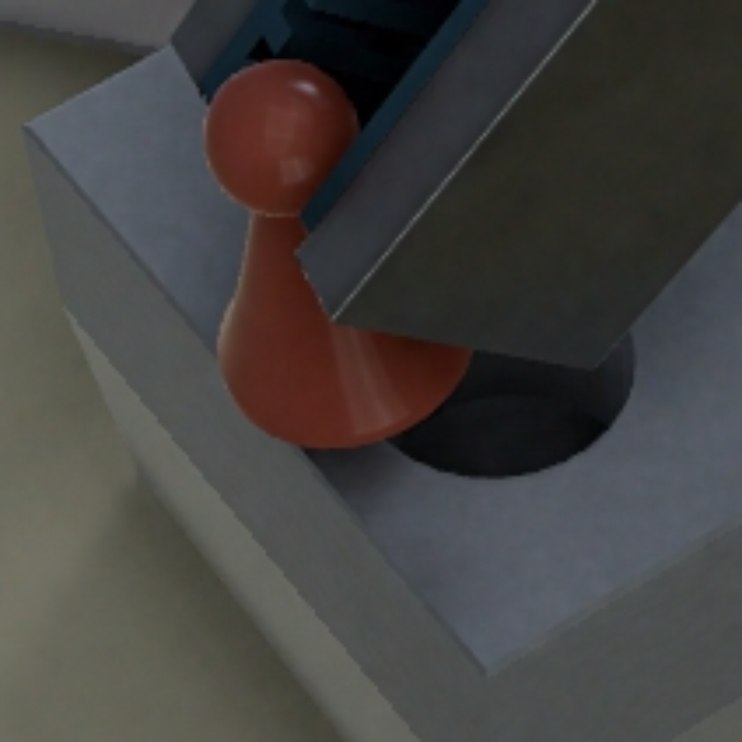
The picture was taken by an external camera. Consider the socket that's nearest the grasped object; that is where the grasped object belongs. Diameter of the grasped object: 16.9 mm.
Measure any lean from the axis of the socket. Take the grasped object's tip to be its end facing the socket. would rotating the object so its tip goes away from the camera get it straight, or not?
yes

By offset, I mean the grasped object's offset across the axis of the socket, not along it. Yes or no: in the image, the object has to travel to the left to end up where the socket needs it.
No

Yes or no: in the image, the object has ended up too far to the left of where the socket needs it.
Yes

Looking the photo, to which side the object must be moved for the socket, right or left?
Right

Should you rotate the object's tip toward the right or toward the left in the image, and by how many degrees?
Toward the left, 6°

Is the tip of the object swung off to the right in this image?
Yes.

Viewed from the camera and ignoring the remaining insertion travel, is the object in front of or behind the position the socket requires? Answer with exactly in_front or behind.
in_front
